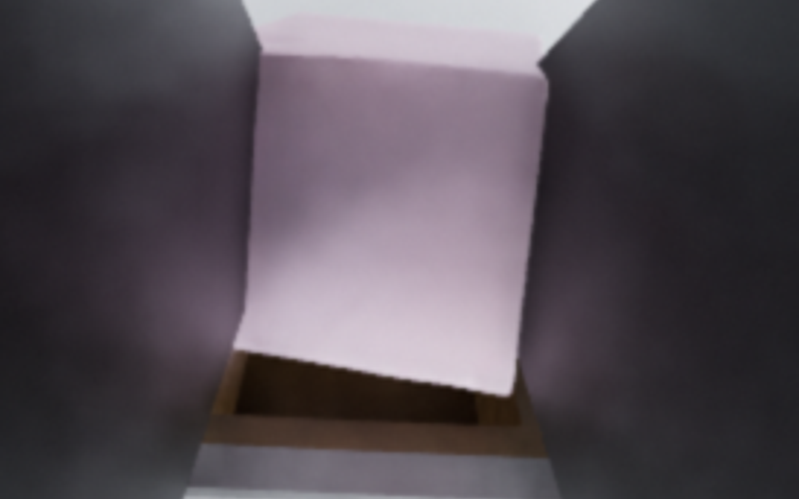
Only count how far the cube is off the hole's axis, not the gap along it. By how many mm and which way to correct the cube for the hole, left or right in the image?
1 mm left

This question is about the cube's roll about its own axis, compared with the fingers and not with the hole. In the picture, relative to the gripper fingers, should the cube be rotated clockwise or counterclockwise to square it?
It should be rotated counterclockwise.

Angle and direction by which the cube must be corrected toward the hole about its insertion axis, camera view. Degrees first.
11° counterclockwise

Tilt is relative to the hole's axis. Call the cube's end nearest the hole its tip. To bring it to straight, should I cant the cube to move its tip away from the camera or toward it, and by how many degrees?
Tip away from the camera, 9°

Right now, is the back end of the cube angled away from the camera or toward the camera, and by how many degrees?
Away from the camera, 9 degrees

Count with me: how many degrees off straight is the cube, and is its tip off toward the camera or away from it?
9 degrees, toward the camera.
